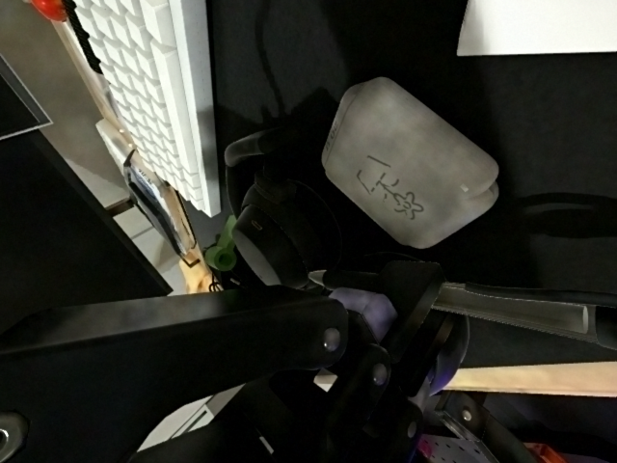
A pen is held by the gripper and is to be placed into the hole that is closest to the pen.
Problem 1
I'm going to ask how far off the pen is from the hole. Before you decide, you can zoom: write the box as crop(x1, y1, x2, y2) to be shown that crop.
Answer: crop(170, 190, 350, 370)
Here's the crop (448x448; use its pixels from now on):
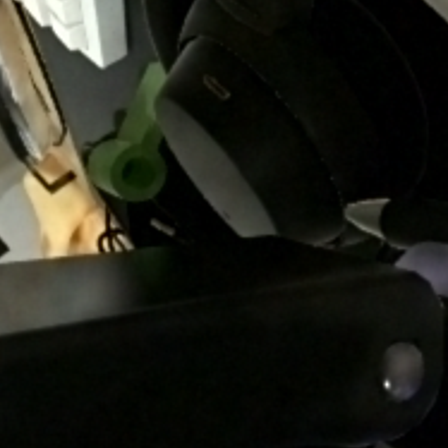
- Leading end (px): (350, 212)
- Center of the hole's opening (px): (139, 173)
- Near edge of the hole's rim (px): (122, 168)
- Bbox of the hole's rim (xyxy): [121, 156, 156, 190]
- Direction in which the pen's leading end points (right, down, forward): [-0.58, 0.04, 0.81]
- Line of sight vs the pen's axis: 37°
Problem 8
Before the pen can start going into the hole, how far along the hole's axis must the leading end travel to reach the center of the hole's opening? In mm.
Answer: Can't tell exactly from this far: about 139 to 169 mm. A closer look would help.
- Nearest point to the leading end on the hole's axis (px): (346, 239)
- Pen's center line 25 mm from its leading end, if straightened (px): (422, 230)
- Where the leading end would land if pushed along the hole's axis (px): (142, 158)
